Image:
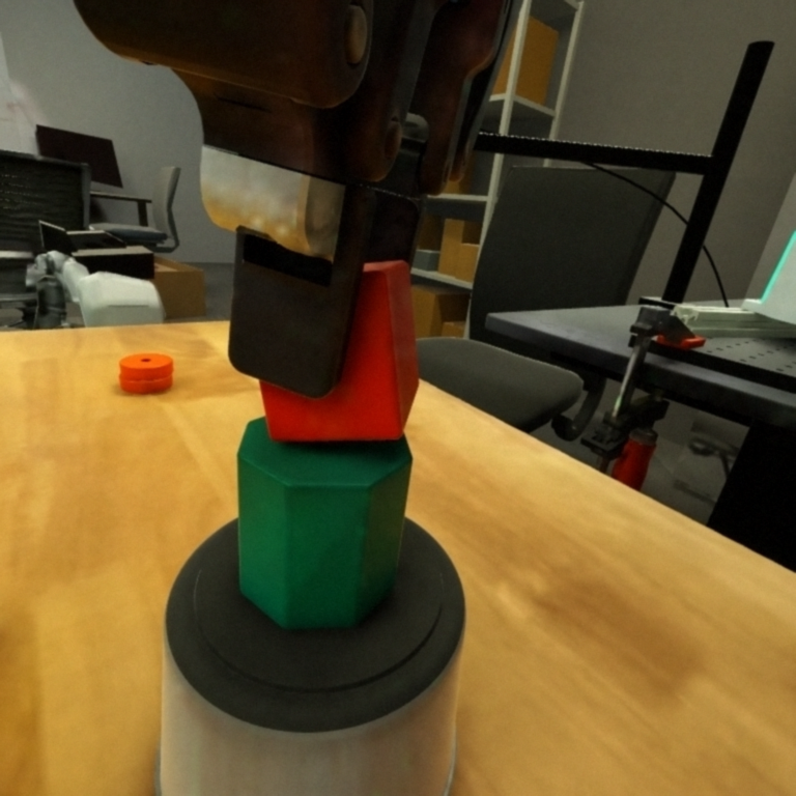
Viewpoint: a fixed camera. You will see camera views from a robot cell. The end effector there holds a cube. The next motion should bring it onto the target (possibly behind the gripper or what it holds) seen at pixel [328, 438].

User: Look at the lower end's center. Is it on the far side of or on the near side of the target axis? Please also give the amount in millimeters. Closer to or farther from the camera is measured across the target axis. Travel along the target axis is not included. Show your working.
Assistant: Lower end at (353, 412), target at (328, 438)
Gap along the axis ≈ 4.0 mm
Pushed straight on, it lands at (352, 427)
Its miss has a component of 12.4 px to the far side
Scale that way ≈ 1.97 px/mm
Offset = 12.4 / 1.97 = 6.3 mm
Answer: 6.3 mm to the far side

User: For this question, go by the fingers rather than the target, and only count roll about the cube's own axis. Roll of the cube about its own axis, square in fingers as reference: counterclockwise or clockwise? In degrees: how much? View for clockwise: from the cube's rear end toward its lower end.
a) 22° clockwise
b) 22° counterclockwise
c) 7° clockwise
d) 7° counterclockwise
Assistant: d

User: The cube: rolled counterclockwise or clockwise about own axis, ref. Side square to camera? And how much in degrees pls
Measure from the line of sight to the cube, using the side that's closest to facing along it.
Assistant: 17° clockwise

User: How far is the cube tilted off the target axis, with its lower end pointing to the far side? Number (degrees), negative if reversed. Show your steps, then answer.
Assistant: Lower end at (353, 412)
10 mm back along its center line: (347, 371)
If it were straight, that would be at (356, 372)
The difference has a component of 1.0 px to the far side
At about 1.46 px/mm, that's 1.0 / 1.46 = 0.7 mm
Its rear end leans asin(0.7 / 10) = 4° that way, so its lower end points to the near side
Answer: -4
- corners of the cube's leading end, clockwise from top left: (318, 391), (420, 387), (402, 441), (268, 443)
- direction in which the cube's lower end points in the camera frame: [0.09, 0.94, 0.33]
